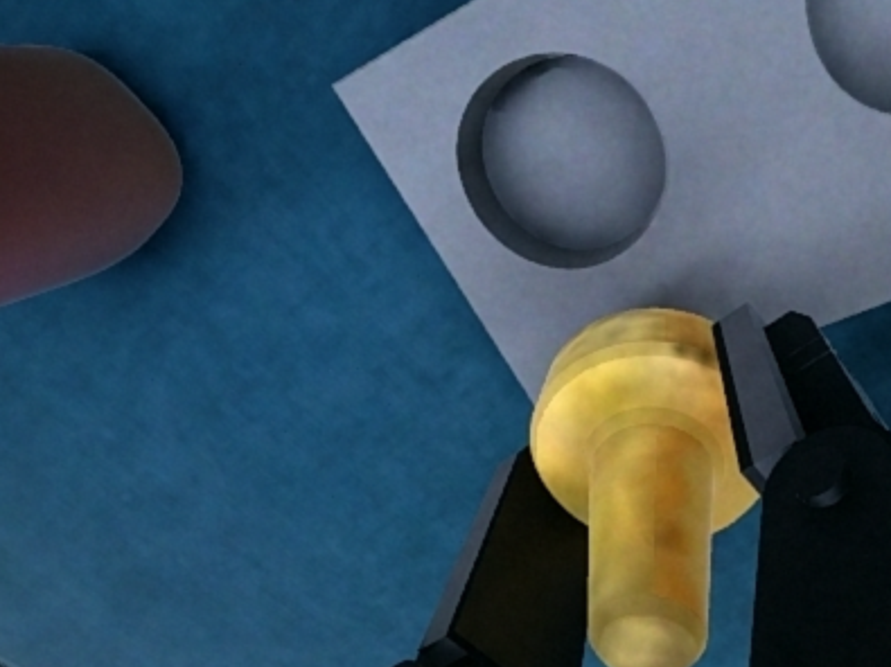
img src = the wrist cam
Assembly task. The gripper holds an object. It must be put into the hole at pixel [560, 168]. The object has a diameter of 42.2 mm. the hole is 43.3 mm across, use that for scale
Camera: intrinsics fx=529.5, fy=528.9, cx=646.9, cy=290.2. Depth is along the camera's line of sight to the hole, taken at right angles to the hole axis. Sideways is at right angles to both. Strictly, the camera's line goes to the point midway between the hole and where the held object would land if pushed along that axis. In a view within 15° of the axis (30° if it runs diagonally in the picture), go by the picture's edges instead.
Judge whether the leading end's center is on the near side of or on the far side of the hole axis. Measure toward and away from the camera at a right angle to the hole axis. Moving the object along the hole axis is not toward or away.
Far side
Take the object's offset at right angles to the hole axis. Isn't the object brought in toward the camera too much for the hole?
No
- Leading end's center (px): (655, 405)
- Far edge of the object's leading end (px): (616, 485)
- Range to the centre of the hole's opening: 11.2 cm
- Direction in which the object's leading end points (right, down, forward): [0.05, -0.37, 0.93]
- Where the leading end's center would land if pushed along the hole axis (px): (660, 349)
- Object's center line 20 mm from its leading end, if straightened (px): (647, 479)
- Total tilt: 1.0°
